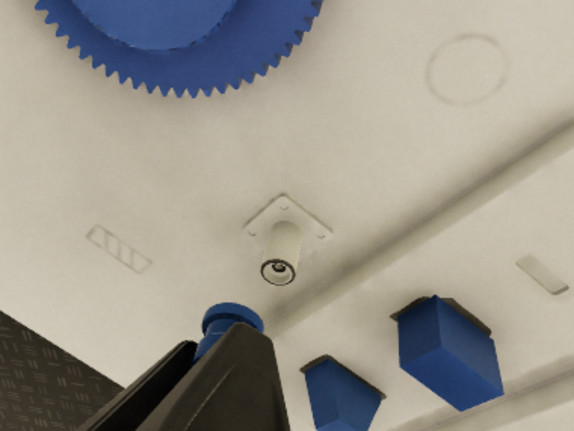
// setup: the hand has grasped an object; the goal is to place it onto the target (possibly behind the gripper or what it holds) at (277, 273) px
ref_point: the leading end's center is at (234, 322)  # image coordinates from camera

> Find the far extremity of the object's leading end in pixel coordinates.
(229, 341)
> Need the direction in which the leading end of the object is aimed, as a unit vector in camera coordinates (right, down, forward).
[0.22, -0.61, 0.76]
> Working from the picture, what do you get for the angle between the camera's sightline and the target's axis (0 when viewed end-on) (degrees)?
44.5
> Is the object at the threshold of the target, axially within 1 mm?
no
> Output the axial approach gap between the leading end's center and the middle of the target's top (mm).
9.5
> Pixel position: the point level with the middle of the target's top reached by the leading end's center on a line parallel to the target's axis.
(241, 294)
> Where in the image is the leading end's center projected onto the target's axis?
(271, 302)
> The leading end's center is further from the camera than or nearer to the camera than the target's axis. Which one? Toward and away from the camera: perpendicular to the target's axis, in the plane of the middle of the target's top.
further
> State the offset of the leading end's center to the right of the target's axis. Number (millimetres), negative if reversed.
-7.3
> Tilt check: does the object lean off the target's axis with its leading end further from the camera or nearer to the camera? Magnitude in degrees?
0.2 degrees further
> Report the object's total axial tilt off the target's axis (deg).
0.5
